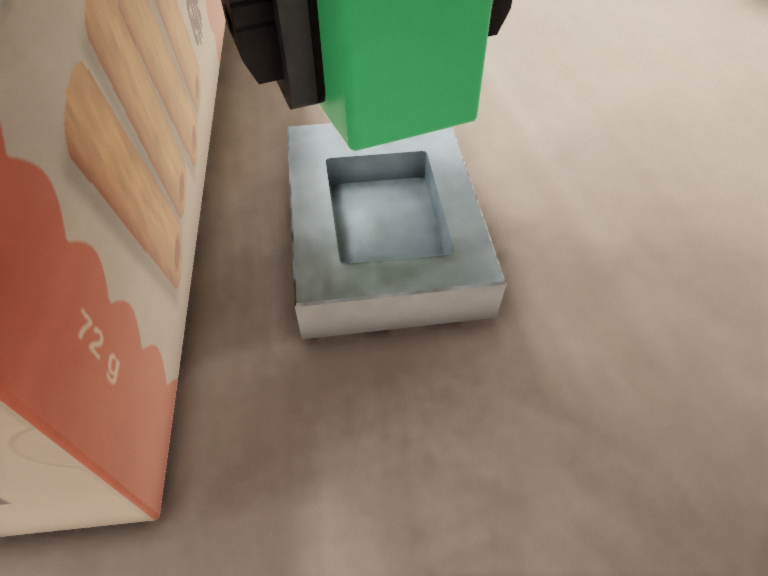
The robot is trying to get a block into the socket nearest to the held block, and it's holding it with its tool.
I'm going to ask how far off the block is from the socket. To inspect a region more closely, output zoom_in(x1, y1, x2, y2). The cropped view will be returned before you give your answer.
zoom_in(210, 0, 590, 380)
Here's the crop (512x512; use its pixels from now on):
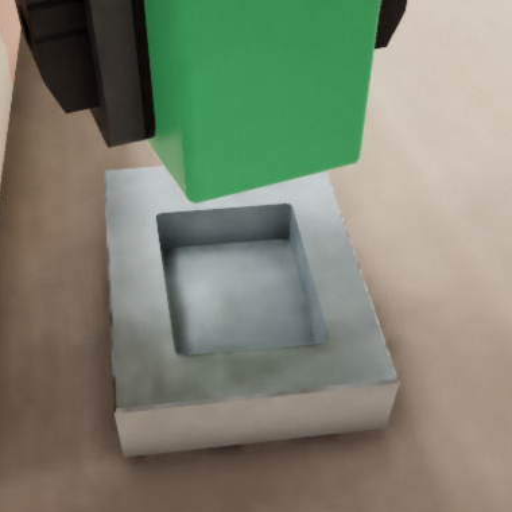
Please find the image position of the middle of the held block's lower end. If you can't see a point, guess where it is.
[225, 125]
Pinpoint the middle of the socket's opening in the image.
[236, 273]
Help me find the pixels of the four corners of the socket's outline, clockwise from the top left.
[155, 213], [291, 202], [330, 342], [171, 358]
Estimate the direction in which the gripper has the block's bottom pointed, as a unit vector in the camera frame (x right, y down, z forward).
[0.02, 0.65, 0.76]
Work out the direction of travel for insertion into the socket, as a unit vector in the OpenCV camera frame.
[0.00, 0.60, 0.80]
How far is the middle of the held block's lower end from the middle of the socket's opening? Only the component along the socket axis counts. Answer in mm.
33 mm
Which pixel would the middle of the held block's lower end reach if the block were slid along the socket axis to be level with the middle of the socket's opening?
[226, 275]
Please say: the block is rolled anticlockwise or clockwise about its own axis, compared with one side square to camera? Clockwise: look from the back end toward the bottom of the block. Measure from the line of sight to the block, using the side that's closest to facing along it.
anticlockwise
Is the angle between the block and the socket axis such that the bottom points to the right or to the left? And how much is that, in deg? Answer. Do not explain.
1.2 degrees right
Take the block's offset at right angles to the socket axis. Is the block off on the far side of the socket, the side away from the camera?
No
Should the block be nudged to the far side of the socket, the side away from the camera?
Yes
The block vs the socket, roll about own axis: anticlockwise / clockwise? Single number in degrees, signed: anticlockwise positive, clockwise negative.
15.5
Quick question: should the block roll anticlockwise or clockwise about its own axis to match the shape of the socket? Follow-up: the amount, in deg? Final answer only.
15.5 degrees clockwise
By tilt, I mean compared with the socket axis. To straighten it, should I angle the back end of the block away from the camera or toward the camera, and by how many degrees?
Toward the camera, 3.8 degrees
